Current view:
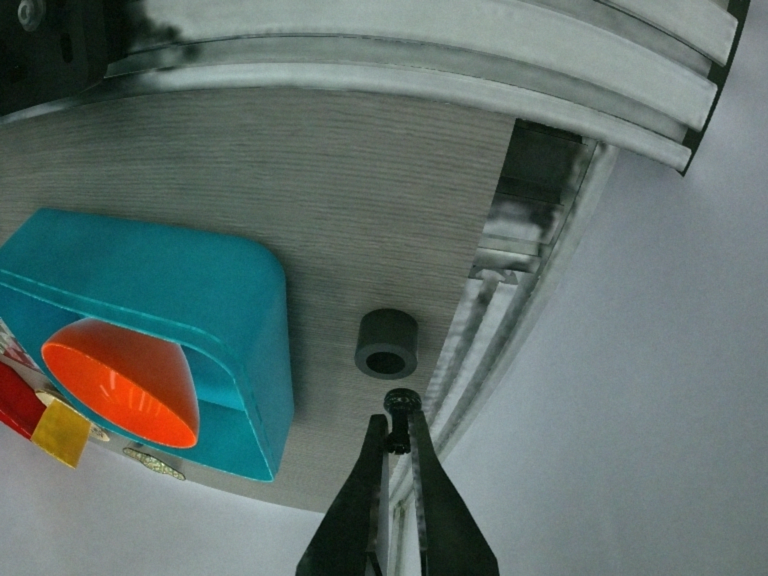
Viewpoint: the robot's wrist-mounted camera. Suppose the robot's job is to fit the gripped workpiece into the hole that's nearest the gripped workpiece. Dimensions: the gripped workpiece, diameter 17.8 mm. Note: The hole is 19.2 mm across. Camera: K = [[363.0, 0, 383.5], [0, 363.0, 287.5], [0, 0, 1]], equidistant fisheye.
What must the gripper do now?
Swing the gripped workpiece's back end 6 degrees farther from the camera, pivoting on its leading end. Move the gripped workpiece 0.0097 m left and 0.0026 m closer to the camera. Then push it straight in.
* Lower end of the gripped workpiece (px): [403, 398]
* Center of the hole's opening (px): [385, 363]
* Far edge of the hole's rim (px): [385, 374]
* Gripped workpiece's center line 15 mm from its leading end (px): [400, 425]
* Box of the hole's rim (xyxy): [366, 351, 405, 374]
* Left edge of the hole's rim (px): [365, 361]
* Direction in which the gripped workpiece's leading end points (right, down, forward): [0.11, -0.61, 0.79]
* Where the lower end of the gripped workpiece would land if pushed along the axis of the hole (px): [405, 368]
